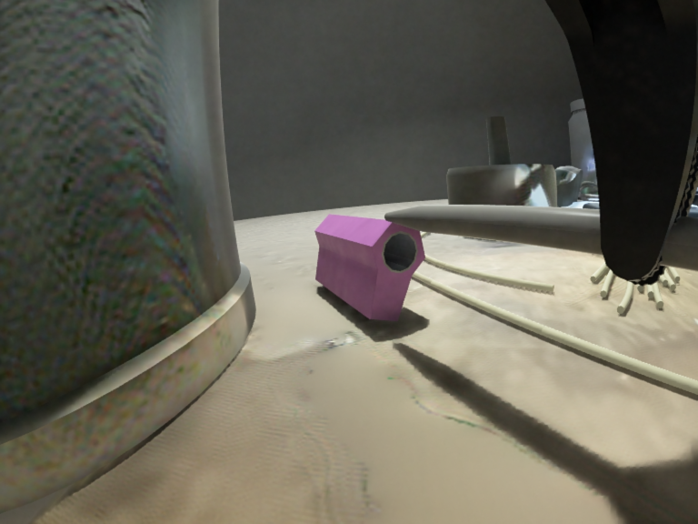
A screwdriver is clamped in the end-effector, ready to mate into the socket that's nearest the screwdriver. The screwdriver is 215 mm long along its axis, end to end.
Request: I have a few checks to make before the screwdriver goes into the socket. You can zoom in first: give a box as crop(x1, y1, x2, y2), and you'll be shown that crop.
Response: crop(300, 120, 490, 310)
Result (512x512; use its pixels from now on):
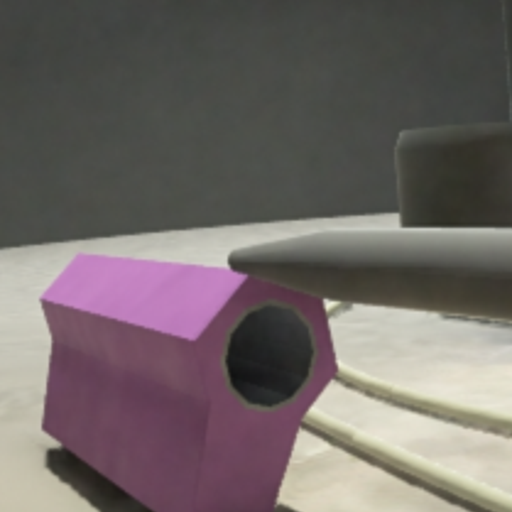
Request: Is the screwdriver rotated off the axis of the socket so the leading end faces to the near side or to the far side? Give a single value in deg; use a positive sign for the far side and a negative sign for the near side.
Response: -1
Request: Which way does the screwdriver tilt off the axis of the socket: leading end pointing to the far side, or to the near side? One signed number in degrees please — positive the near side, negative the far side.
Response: 1
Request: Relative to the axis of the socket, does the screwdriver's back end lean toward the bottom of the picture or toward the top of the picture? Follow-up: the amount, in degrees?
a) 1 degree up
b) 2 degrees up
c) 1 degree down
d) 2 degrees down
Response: b
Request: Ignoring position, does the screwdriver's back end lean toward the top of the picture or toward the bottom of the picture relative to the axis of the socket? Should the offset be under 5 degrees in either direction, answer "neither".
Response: neither
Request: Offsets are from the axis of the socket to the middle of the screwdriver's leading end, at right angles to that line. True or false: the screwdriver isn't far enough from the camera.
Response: True
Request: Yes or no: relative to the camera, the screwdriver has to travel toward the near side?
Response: No
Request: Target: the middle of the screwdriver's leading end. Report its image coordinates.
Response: [238, 260]
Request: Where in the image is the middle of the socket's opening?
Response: [270, 356]
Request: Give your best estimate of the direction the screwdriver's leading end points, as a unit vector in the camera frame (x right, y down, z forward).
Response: [-0.42, -0.14, 0.90]
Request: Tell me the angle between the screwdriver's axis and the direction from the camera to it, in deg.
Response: 31
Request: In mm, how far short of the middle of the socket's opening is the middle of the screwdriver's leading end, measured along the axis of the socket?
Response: 1 mm
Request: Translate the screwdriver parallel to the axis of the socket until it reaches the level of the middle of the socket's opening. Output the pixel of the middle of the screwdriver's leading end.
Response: [233, 260]
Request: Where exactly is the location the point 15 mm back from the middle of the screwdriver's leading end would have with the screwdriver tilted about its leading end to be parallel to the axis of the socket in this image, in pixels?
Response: [329, 269]
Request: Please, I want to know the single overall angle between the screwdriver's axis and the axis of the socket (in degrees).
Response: 2
